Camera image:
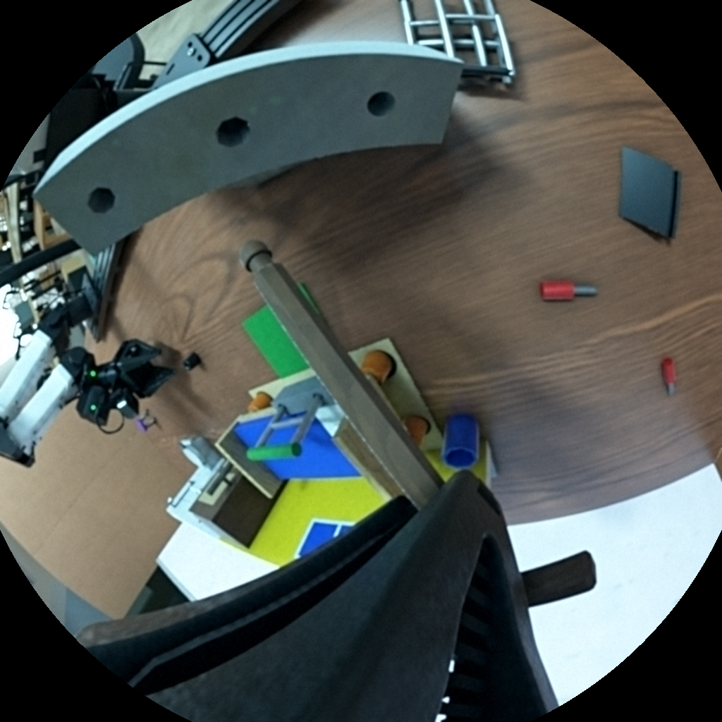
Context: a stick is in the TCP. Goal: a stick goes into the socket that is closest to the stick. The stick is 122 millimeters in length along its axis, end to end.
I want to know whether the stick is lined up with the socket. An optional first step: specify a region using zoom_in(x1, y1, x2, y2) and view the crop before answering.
zoom_in(120, 70, 390, 340)
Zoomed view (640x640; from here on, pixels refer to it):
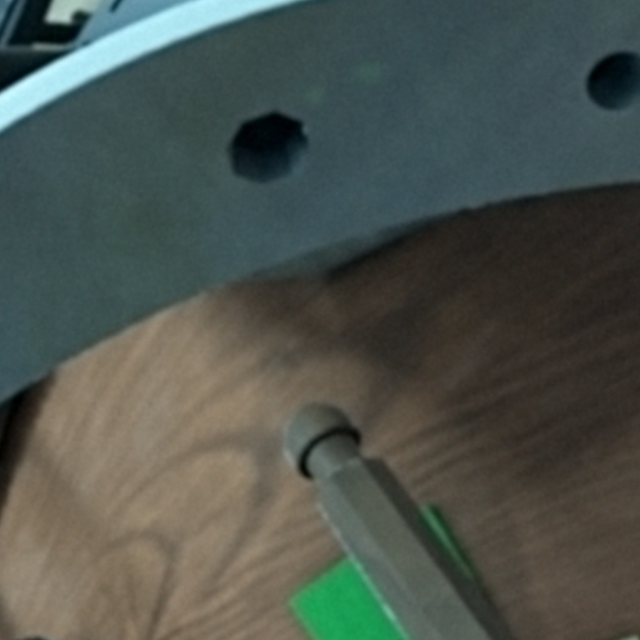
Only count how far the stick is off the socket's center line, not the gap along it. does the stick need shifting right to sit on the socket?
yes
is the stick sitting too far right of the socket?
no
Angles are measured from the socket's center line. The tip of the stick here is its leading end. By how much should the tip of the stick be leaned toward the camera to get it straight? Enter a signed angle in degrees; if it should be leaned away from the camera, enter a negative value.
-2°
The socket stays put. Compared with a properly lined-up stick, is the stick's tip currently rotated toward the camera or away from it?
The tip is rotated 2° toward the camera.
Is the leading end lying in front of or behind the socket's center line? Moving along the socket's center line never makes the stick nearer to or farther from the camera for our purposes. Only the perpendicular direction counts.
Behind
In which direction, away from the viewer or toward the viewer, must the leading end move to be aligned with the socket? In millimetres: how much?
6.6 mm toward
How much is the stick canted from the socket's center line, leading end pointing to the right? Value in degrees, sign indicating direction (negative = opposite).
-15
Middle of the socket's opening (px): (268, 148)
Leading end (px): (307, 420)
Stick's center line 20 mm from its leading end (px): (394, 546)
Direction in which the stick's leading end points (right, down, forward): [-0.60, -0.79, 0.14]
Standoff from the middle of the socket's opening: 66.2 mm
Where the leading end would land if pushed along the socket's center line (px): (262, 181)
